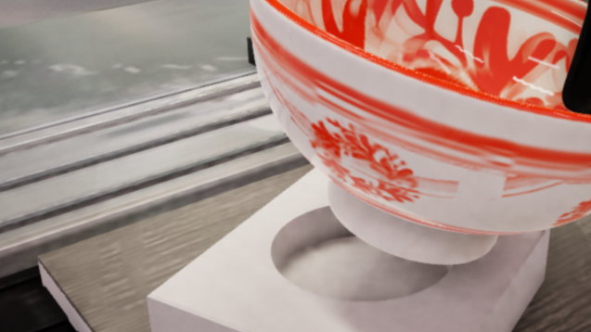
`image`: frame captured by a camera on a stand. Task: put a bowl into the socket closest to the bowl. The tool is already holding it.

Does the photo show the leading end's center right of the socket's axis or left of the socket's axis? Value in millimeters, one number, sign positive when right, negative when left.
13

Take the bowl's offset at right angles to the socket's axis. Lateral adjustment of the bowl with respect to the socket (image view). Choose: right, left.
Left

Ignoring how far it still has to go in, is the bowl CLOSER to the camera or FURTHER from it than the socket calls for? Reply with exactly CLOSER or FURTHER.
CLOSER

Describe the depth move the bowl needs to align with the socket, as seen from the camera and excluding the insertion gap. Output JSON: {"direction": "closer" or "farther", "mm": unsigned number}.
{"direction": "farther", "mm": 1}

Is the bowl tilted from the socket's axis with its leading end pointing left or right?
left

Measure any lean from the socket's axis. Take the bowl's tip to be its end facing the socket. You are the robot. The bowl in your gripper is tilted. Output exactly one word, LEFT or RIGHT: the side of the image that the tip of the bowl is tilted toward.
LEFT

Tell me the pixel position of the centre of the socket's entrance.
[362, 247]

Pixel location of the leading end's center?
[409, 215]

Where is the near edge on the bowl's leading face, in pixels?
[411, 263]

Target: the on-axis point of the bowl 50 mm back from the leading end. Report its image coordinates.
[464, 51]

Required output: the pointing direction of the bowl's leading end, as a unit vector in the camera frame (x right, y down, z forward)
[-0.24, 0.85, 0.47]

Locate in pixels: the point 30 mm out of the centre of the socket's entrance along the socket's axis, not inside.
[363, 153]

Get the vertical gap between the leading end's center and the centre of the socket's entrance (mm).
11 mm

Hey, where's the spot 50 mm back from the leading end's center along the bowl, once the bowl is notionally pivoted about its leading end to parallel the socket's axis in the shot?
[415, 45]

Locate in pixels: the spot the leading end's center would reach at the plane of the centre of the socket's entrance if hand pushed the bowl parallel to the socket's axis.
[408, 250]

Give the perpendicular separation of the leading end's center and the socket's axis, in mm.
13 mm
